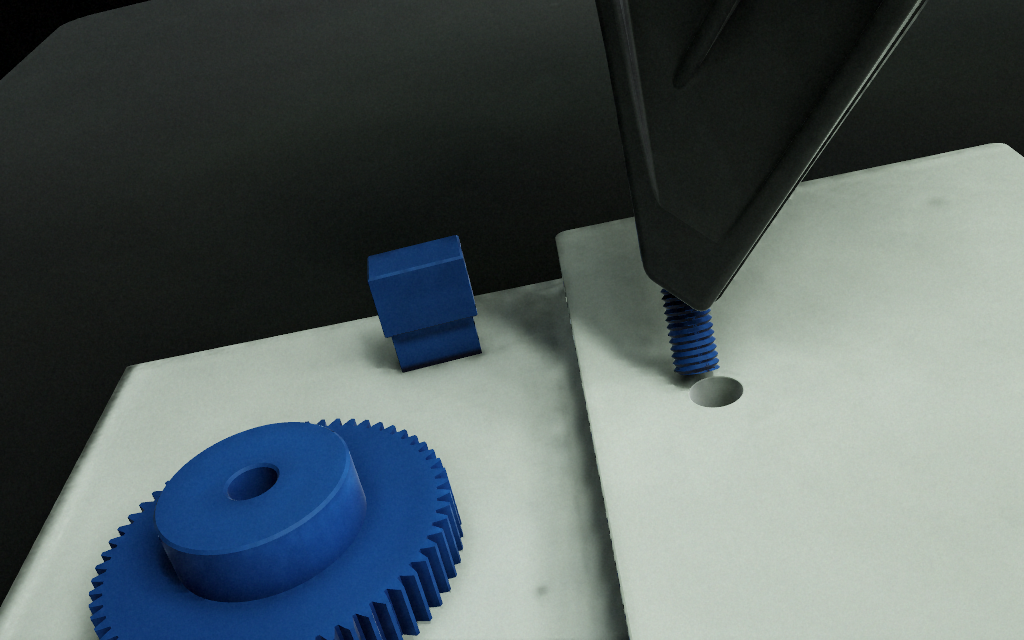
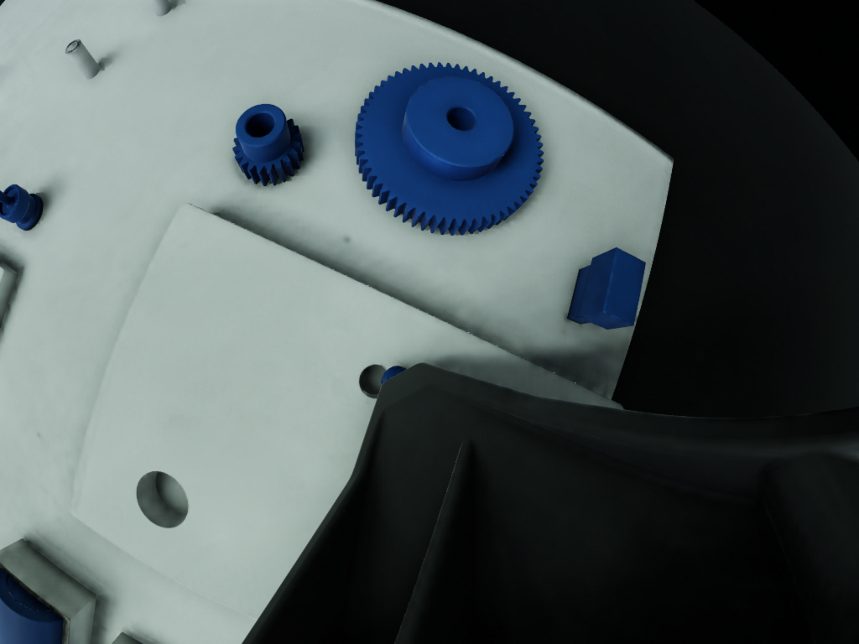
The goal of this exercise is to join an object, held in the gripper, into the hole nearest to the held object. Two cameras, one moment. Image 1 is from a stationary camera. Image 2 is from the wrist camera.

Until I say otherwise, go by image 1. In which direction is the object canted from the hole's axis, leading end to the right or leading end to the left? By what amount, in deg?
2° right

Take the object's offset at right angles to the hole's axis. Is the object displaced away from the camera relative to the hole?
Yes

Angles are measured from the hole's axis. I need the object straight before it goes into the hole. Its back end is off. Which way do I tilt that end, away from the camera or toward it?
Toward the camera.

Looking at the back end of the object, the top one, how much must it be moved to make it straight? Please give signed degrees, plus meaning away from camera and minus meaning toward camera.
-24°
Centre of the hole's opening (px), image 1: (715, 391)
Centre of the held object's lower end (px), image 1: (697, 370)
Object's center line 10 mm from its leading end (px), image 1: (687, 314)
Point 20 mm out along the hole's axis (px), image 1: (702, 291)
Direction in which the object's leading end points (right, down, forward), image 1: [0.18, 0.98, 0.09]
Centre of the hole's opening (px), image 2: (376, 381)
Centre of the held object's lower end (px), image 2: (394, 380)
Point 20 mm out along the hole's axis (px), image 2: (381, 385)
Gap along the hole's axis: 2.3 mm
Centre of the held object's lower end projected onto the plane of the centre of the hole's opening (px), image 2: (393, 380)
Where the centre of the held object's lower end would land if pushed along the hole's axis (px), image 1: (698, 380)
